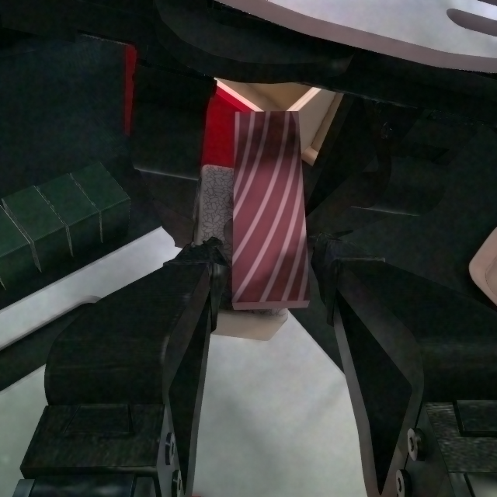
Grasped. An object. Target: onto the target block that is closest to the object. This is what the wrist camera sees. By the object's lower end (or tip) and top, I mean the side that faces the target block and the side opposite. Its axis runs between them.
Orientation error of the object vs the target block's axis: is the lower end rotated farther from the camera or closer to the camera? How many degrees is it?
farther, 13°
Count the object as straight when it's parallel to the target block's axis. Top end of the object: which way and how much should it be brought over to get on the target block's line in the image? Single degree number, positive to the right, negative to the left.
12°
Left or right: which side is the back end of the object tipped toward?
Left
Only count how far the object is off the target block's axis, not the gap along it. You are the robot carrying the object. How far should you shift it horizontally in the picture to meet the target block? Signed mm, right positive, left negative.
-5.6 mm
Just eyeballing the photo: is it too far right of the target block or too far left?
It's too far right.
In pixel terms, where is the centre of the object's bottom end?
x=268, y=210
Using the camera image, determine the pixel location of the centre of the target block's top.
x=243, y=231
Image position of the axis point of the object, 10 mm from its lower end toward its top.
x=268, y=197
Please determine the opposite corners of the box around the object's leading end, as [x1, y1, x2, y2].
[233, 127, 307, 309]
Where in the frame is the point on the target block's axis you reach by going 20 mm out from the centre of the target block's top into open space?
x=256, y=200
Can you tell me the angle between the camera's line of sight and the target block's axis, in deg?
36°
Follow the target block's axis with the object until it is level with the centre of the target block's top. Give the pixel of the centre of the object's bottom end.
x=257, y=235
